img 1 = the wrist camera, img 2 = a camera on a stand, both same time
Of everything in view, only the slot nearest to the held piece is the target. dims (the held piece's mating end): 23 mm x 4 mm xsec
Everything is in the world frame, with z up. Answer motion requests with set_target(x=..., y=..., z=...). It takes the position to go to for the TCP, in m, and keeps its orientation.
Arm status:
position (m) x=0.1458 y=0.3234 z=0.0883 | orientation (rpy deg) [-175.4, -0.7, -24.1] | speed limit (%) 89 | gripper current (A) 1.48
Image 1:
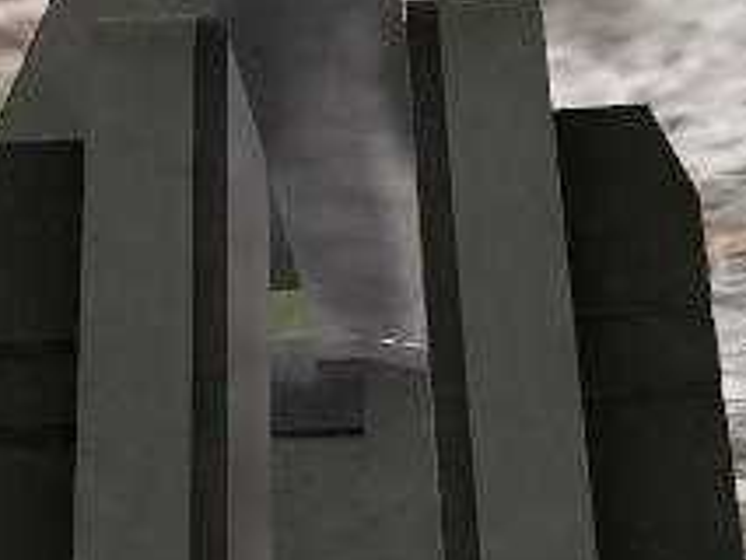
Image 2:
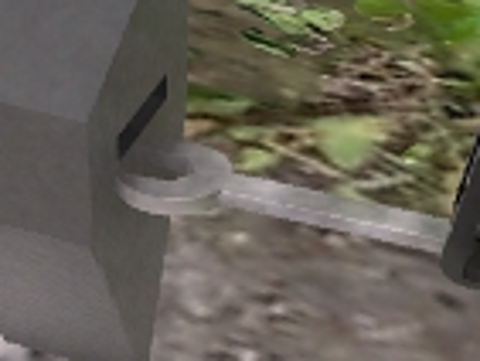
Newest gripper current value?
1.48 A
